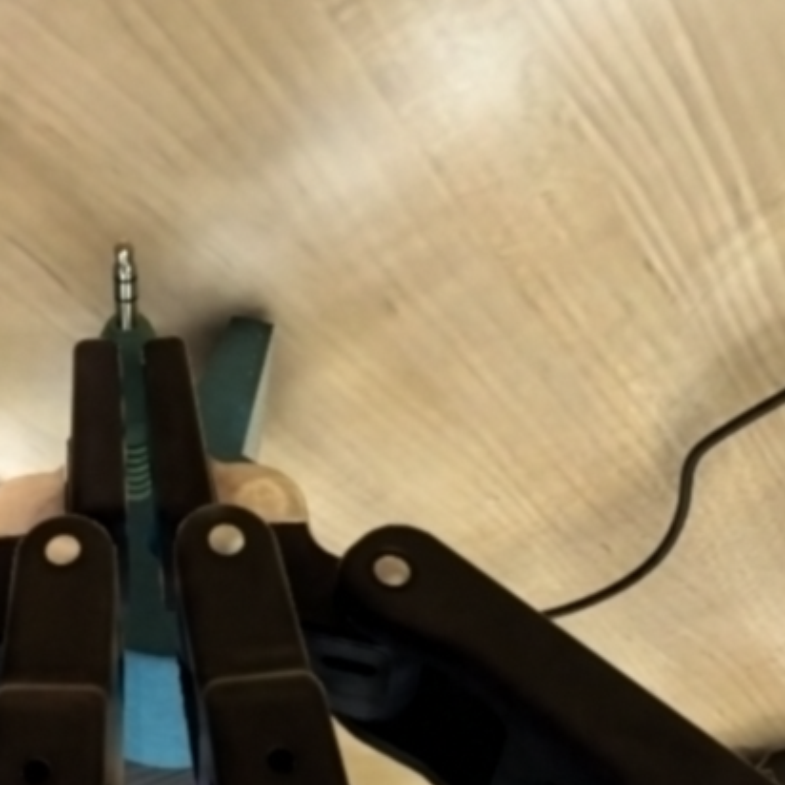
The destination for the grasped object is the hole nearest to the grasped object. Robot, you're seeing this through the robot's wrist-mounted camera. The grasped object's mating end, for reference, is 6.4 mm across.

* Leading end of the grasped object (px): (135, 488)
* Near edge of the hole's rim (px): (173, 561)
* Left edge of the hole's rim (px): (144, 537)
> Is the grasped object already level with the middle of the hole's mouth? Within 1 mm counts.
No
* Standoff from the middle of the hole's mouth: 9 mm
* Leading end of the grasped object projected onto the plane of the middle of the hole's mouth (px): (136, 517)
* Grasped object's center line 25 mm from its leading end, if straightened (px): (132, 390)
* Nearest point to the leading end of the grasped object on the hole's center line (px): (173, 508)
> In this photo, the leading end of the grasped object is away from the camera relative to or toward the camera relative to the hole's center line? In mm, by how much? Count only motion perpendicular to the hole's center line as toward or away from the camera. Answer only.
4 mm away
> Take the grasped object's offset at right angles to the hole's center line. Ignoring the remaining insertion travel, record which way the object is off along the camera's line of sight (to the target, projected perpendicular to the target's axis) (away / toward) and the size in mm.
Away, 4 mm
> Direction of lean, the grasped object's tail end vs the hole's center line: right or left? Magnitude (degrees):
1 degree left
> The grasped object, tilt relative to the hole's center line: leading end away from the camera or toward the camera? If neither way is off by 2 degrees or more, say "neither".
Toward
